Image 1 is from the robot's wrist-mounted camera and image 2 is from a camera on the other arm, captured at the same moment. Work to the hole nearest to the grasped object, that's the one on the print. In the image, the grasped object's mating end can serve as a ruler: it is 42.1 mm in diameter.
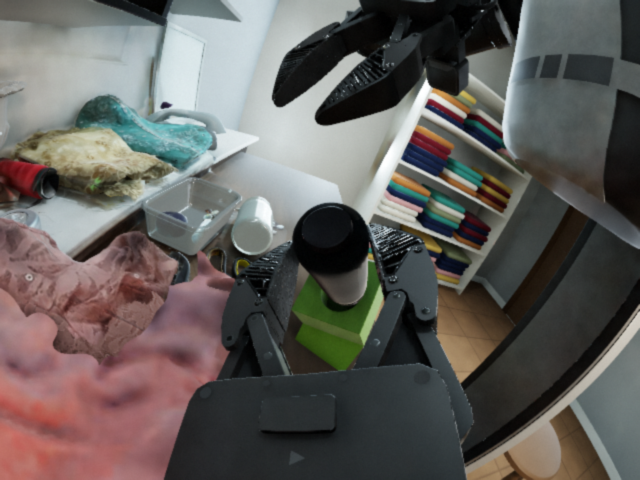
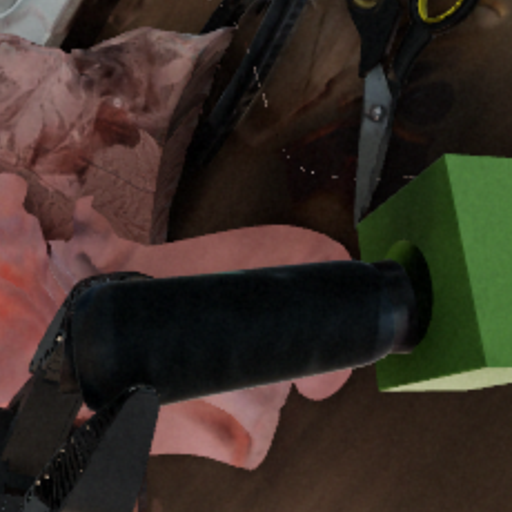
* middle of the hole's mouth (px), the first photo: (341, 292)
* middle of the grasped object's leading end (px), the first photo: (346, 288)
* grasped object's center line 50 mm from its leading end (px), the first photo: (341, 272)
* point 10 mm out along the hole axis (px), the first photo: (339, 287)
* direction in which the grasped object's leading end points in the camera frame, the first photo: [0.18, 0.43, 0.88]
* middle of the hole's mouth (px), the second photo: (404, 293)
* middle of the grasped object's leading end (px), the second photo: (399, 304)
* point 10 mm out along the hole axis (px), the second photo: (381, 292)
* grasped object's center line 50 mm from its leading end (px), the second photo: (276, 323)
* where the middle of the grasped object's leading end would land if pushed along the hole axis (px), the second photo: (411, 305)
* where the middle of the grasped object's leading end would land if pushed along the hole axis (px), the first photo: (347, 290)
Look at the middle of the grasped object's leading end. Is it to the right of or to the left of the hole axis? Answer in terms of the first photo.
right
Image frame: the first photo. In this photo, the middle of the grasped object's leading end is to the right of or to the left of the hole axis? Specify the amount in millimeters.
right, 7 mm
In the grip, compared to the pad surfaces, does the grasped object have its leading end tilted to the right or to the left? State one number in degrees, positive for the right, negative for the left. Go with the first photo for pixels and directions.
-4
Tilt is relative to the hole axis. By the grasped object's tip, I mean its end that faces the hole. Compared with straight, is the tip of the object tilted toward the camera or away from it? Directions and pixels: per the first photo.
The tip is tilted 11° away from the camera.
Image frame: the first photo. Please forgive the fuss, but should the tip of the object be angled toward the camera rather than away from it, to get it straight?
Yes
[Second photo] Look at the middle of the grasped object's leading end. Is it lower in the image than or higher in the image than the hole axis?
lower
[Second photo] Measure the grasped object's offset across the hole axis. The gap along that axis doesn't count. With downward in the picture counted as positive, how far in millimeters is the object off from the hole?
+5 mm
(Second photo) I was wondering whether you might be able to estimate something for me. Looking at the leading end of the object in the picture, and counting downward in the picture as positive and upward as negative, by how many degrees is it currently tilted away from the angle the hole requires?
-9°
